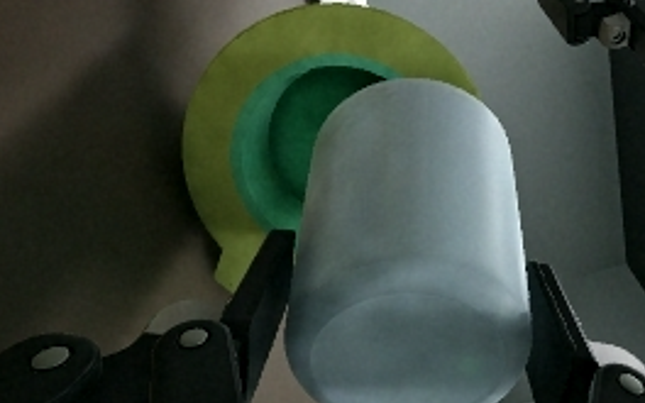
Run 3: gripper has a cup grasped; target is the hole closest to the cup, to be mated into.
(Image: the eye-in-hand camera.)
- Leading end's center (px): [412, 170]
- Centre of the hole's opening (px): [339, 162]
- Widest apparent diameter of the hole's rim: 195 px
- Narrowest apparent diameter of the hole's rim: 184 px
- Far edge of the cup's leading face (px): [383, 244]
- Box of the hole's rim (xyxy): [241, 65, 435, 251]
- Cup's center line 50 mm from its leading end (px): [410, 262]
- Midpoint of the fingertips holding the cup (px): [409, 264]
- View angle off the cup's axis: 32°
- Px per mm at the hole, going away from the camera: 2.3

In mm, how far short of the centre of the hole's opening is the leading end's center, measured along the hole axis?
Can't tell exactly at this size: probably 9 to 30 mm. A closer look would help.
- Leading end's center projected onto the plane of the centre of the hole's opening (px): [412, 159]
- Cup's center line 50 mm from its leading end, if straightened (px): [410, 223]

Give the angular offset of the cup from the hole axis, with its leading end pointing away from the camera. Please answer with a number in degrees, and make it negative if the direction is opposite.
-14

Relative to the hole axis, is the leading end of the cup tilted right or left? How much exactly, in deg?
Left, 5°

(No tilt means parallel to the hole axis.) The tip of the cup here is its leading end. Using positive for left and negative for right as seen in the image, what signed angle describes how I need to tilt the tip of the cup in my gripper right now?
-5°

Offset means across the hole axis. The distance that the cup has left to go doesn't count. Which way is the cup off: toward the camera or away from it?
Toward the camera, 10 mm.

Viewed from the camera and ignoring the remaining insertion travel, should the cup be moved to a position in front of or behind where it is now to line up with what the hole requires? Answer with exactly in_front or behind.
behind
